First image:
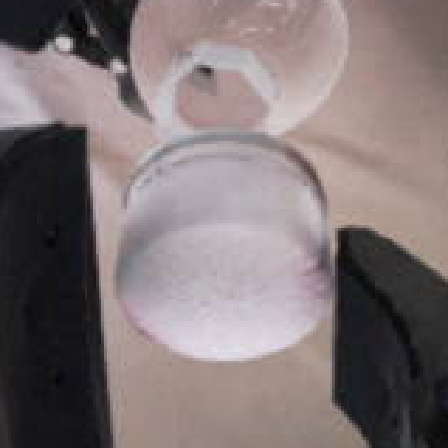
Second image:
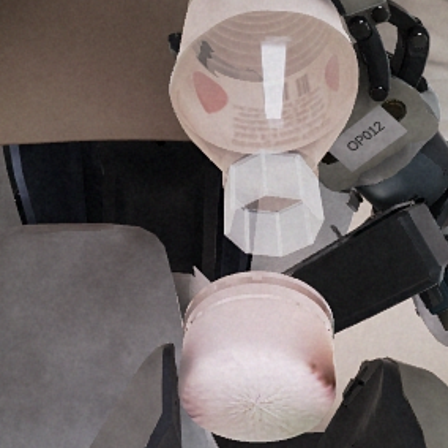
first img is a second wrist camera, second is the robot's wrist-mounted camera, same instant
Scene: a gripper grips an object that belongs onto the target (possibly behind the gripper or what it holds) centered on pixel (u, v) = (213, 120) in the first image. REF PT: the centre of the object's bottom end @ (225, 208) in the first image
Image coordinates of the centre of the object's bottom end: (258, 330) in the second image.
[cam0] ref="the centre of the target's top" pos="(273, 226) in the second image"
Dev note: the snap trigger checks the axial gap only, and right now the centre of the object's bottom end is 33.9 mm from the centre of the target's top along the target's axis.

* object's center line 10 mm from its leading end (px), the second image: (258, 364)
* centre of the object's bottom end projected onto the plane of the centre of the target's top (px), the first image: (240, 138)
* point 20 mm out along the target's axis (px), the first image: (201, 154)
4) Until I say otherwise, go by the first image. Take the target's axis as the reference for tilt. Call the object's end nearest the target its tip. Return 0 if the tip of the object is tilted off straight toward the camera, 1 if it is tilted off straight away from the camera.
0
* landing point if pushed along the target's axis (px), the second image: (253, 215)
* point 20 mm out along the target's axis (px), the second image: (278, 288)
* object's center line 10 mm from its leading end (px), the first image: (224, 252)
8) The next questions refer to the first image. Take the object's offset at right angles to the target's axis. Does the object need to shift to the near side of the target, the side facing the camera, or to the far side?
near
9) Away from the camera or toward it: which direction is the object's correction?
Toward the camera.
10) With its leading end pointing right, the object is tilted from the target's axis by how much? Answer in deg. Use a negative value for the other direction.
-9
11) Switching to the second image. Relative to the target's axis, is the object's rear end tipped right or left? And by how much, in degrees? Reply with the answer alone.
2° left
